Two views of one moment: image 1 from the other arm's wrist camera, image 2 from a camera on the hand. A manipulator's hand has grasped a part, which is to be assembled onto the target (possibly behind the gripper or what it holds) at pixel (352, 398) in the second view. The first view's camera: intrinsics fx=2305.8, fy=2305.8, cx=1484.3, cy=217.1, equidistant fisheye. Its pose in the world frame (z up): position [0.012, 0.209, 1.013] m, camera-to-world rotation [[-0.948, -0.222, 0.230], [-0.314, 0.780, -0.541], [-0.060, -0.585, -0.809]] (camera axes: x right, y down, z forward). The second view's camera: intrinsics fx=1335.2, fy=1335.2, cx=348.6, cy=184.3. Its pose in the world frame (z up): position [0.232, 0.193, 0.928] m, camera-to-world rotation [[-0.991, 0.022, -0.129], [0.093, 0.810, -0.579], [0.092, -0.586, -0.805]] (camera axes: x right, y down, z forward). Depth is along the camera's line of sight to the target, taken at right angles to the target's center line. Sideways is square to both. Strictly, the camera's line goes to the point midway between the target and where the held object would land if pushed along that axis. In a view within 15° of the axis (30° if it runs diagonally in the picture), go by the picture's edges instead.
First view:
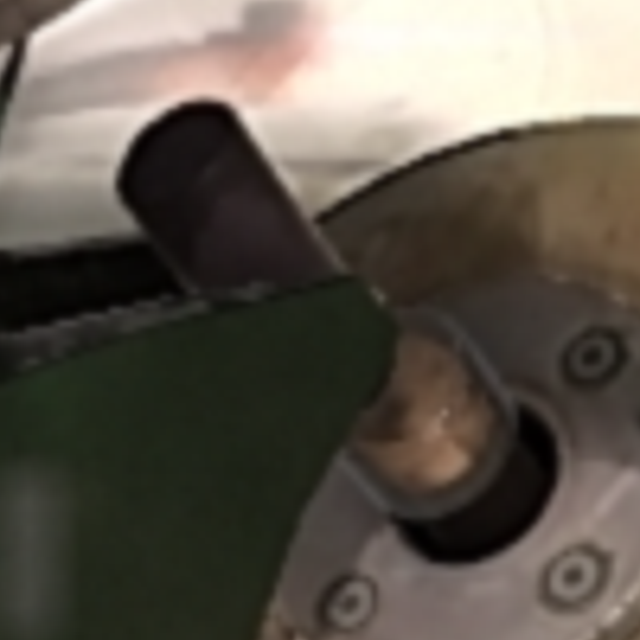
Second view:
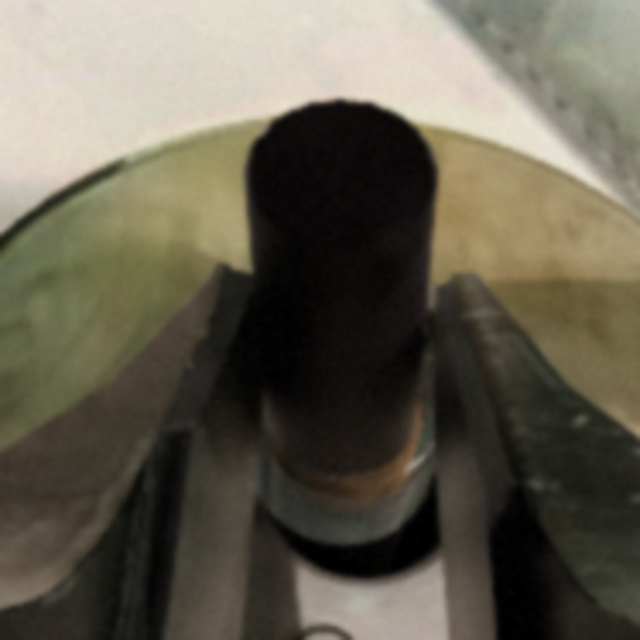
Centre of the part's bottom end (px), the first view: (341,377)
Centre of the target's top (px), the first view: (387,378)
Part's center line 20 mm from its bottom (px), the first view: (269,281)
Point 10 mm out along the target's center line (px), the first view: (354,337)
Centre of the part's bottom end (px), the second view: (341,409)
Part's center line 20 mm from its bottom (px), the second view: (341,315)
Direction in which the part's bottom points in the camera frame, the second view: [0.00, 0.63, 0.78]
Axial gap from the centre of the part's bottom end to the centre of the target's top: 5.5 mm
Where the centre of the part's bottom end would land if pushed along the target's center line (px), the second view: (337,430)
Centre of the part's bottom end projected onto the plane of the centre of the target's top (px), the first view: (359,399)

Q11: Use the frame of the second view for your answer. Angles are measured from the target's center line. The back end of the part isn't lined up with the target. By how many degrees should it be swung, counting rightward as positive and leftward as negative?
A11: +5.4°

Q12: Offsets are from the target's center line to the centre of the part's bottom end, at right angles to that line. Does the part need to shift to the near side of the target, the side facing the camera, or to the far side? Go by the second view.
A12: far

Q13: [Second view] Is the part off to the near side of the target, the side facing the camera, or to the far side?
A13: near

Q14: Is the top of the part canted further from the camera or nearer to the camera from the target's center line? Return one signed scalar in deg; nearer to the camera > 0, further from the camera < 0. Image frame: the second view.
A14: -1.9

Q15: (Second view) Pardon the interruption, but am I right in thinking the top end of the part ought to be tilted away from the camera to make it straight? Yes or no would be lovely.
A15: No

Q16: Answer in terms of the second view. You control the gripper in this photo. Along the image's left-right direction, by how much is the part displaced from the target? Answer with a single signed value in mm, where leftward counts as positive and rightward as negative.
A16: +1.1 mm

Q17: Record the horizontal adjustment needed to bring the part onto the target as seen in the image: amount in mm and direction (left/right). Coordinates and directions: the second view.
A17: 1.1 mm right

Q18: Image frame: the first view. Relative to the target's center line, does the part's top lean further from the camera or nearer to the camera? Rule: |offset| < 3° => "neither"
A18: Further
